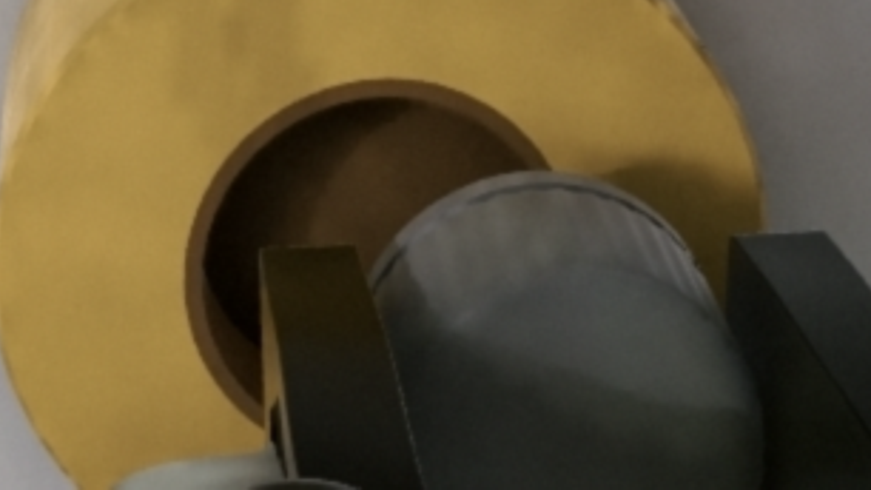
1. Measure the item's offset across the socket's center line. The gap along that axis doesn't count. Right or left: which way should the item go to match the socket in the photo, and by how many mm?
Left, 9.2 mm

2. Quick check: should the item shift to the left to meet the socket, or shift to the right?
It should shift to the left.

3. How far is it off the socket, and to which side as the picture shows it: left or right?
9.2 mm to the right

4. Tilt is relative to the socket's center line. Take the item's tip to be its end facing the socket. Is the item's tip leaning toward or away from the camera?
It's leaning away from the camera.

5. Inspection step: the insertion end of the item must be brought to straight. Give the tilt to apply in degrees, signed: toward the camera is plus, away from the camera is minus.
4°
